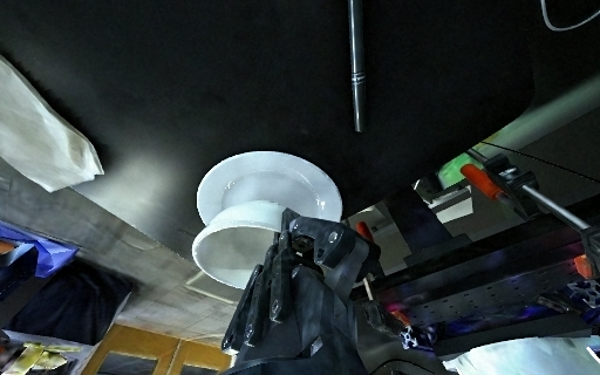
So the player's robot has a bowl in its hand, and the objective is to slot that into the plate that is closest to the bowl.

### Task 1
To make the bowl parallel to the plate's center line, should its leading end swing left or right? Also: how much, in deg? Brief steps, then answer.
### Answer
Leading end at [265, 219]
50 mm back along its center line: [258, 253]
If it were straight, that would be at [260, 253]
The difference has a component of 1.6 px left
At about 0.91 px/mm, that's 1.6 / 0.91 = 1.8 mm
Its rear end leans asin(1.8 / 50) = 2° that way, so its leading end points right
Answer: Left, 2 degrees

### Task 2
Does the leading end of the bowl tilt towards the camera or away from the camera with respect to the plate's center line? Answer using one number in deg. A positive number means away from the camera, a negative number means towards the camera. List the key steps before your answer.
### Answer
If it were straight, the bowl would be seen about 48° from end-on
It's seen about 49° from end-on
Its rear end leans 49 - 48 = 1° away from the camera, so its leading end points towards the camera
Answer: -1
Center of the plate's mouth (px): [271, 216]
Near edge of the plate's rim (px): [280, 158]
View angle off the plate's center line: 46 degrees
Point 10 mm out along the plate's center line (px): [270, 221]
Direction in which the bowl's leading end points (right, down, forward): [0.02, -0.62, 0.79]
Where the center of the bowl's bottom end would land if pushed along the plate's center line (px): [266, 216]
